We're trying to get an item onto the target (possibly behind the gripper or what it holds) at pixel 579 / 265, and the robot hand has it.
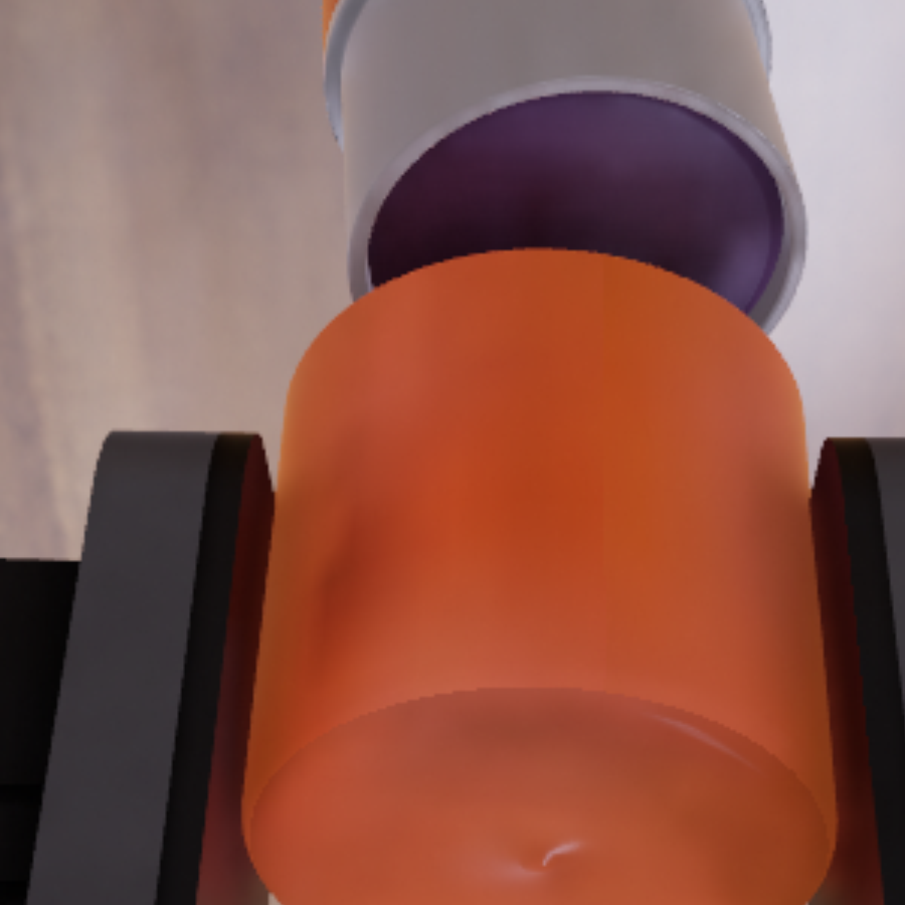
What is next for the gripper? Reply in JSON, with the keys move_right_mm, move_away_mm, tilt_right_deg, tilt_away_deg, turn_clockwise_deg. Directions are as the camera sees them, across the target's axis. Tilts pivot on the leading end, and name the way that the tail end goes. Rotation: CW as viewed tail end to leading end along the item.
{"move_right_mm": 3.2, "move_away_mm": -4.9, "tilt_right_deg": 6, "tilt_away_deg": -3, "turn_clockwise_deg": 0}

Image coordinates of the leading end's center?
x=543, y=433

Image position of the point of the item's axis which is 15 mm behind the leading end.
x=540, y=673

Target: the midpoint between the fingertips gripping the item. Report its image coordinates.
x=540, y=648

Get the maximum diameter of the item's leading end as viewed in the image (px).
519

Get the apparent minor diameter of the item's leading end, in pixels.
344

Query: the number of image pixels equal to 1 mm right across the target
18.7

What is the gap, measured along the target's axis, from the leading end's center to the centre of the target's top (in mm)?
7.2

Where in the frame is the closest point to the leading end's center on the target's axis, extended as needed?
x=594, y=358

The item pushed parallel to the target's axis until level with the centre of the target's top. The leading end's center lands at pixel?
x=531, y=339

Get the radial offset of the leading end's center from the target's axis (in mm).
5.8
